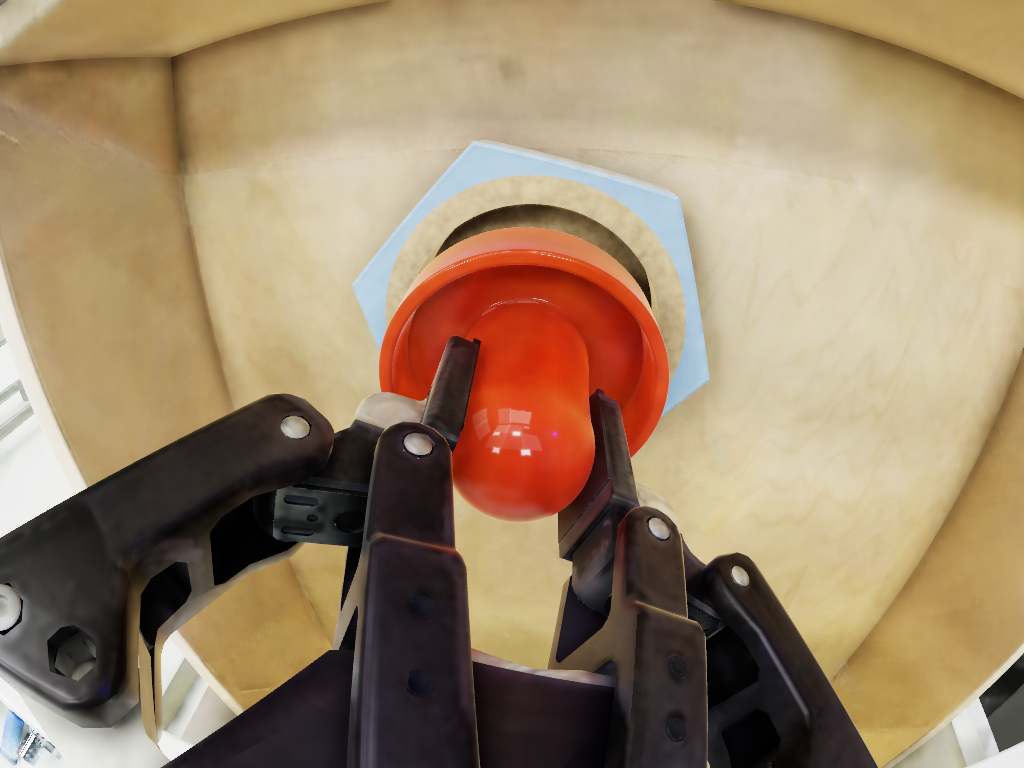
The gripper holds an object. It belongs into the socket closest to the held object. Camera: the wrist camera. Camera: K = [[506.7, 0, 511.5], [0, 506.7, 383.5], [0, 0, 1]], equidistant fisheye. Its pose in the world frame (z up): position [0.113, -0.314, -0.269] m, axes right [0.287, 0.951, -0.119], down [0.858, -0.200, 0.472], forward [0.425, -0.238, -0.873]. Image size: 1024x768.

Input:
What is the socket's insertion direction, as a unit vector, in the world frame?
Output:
[0.00, 0.00, -1.00]

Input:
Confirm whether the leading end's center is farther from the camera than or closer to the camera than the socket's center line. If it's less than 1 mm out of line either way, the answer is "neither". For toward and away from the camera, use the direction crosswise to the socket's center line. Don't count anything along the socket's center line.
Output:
farther

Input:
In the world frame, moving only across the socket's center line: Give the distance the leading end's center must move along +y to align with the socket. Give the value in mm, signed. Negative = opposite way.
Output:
2

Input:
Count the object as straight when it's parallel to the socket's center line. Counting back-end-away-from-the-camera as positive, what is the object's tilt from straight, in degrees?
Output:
4 degrees

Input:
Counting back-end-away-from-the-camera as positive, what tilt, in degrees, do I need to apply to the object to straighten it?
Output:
-4 degrees

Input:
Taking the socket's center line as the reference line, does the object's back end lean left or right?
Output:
right

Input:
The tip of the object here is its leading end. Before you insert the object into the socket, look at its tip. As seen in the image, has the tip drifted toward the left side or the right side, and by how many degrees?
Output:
The left side, 4 degrees

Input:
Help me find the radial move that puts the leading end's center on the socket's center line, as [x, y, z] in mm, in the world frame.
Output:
[-2.6, 2.0, 0.0]

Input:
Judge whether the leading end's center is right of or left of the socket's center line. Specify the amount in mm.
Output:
1 mm left
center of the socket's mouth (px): [532, 331]
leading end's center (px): [525, 353]
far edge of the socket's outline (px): [509, 433]
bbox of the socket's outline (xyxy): [410, 204, 659, 436]
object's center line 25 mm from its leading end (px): [521, 405]
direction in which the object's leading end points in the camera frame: [0.06, -0.55, 0.83]
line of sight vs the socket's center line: 23 degrees
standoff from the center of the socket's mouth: 10 mm
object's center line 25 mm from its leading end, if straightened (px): [515, 397]
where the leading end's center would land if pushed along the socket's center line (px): [528, 340]
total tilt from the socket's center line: 6 degrees
